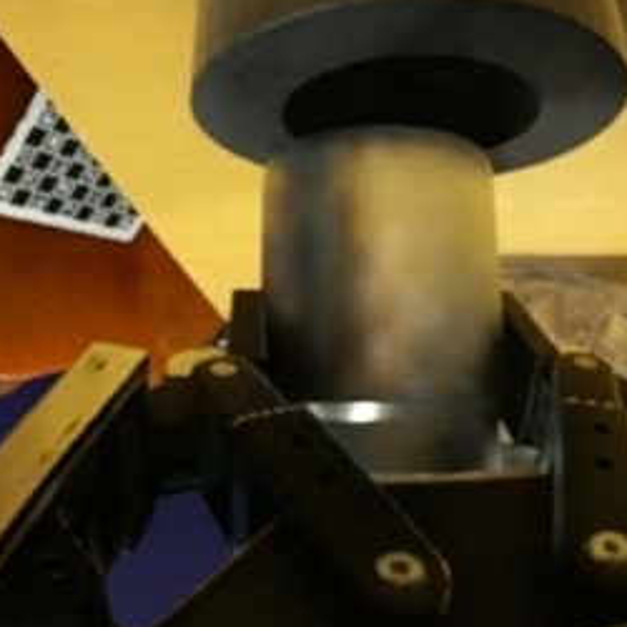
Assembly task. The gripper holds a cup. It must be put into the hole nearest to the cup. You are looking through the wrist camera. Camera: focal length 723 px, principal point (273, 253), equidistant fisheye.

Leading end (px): (376, 154)
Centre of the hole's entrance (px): (411, 117)
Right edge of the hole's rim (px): (540, 114)
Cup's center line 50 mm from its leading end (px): (381, 372)
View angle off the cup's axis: 74 degrees
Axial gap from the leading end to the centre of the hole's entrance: 2.5 mm
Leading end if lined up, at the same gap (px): (412, 127)
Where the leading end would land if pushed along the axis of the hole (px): (376, 145)
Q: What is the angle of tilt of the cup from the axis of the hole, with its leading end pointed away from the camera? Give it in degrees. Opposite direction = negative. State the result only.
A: -5
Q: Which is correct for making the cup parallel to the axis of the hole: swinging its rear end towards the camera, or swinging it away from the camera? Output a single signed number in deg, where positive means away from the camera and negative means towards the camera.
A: -5
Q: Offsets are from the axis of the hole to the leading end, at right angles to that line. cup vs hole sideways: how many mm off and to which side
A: 8.2 mm, left
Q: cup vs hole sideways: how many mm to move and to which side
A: 8.2 mm, right
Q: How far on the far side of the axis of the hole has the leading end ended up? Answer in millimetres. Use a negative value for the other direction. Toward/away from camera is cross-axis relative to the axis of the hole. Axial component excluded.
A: 15.3
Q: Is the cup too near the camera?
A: No
